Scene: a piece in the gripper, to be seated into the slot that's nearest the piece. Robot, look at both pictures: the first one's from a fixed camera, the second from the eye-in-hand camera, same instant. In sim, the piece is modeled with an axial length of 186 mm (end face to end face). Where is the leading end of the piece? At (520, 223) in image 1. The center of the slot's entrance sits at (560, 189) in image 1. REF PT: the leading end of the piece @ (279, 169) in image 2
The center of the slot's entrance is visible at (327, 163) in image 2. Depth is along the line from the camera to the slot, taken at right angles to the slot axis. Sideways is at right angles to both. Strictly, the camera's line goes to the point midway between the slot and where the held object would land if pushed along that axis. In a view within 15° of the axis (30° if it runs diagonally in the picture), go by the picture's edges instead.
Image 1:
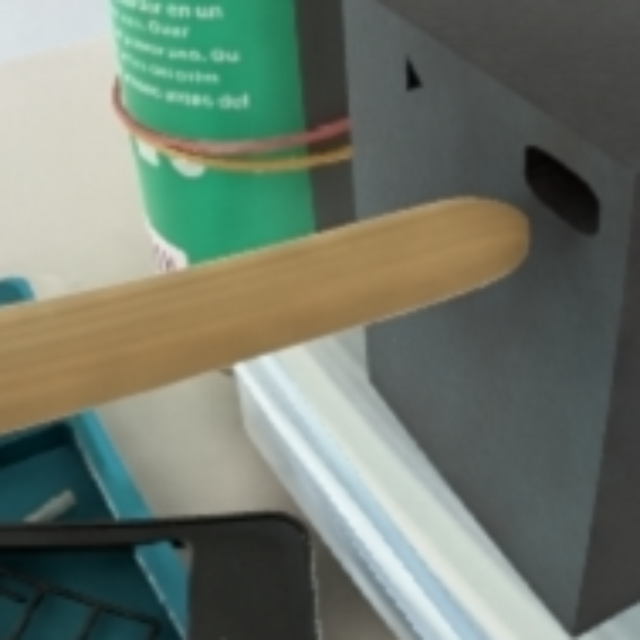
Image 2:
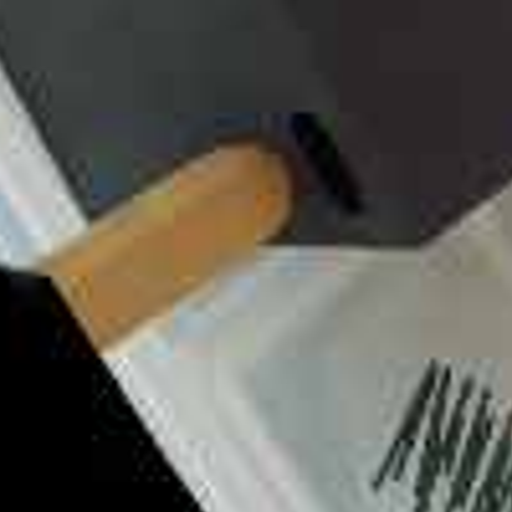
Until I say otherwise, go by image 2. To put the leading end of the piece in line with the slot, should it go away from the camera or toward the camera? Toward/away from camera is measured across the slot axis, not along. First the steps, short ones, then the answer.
Image 2: leading end at (279, 169), slot at (327, 163)
Image 1: leading end at (520, 223), slot at (560, 189)
Let g be the gap along the axis, d the offset away from image 2's camera, and s the offset downward in image 2
s ≈ -2.2 mm
In image 2 it looks 4.0 mm out along the axis: 0.86 g + 0.5 d = 4.0
In image 1 it looks 1.7 mm across the axis (down is positive): 0.94 d + 0.35 s = 1.7
Solving: g = 3.1 mm, d = 2.6 mm
So: Toward

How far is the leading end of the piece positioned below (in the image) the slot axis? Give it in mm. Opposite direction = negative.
-2.2
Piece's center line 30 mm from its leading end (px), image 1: (187, 319)
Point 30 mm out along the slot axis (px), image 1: (228, 294)
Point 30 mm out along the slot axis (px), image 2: (90, 330)
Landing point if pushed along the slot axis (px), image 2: (302, 153)
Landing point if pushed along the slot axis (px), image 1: (549, 212)
